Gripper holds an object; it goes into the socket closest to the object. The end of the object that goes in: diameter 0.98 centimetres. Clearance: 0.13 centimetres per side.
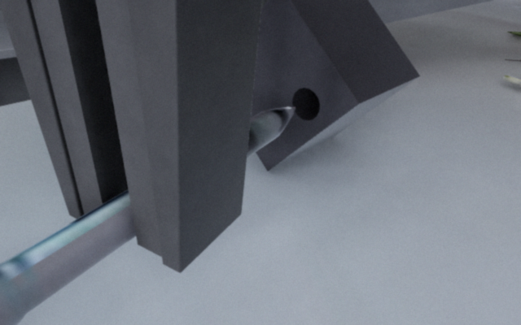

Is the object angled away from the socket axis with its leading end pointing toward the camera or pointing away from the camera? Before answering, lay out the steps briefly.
Leading end at (294, 108)
50 mm back along its center line: (211, 161)
If it were straight, that would be at (188, 149)
The difference has a component of 14.3 px toward the camera
At about 2.17 px/mm, that's 14.3 / 2.17 = 6.6 mm
Its tail end leans asin(6.6 / 50) = 8° that way, so its leading end points away from the camera
So: Away
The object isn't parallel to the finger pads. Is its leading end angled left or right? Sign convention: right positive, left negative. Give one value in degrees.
0
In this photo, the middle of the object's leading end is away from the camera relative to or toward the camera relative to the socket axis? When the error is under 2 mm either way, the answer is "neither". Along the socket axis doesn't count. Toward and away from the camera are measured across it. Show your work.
Leading end at (294, 108), socket at (305, 104)
Gap along the axis ≈ 7.3 mm
Pushed straight in, it lands at (306, 103)
Its miss has a component of 0.7 px toward the camera
Scale that way ≈ 2.13 px/mm
Offset = 0.7 / 2.13 = 0.3 mm
So: neither
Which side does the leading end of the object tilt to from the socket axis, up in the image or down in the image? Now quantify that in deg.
Up, 6°
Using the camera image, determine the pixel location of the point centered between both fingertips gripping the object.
(155, 203)
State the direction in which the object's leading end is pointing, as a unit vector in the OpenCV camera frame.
[0.51, -0.39, 0.76]
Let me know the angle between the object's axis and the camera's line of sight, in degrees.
32°
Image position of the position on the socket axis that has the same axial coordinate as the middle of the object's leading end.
(294, 108)
